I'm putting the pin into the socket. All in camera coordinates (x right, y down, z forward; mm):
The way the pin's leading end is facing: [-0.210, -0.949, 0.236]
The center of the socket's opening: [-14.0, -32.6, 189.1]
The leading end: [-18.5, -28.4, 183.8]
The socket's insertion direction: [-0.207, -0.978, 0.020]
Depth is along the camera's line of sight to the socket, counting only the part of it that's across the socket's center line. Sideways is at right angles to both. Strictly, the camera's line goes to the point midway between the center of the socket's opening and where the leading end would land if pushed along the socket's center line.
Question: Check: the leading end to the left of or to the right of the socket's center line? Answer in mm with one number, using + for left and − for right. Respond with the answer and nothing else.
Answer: 5.6
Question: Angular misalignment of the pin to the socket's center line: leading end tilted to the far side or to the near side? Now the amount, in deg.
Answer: far side, 13 degrees
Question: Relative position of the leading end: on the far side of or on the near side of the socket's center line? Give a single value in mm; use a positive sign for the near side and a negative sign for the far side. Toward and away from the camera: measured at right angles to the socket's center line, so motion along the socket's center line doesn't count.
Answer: 5.0
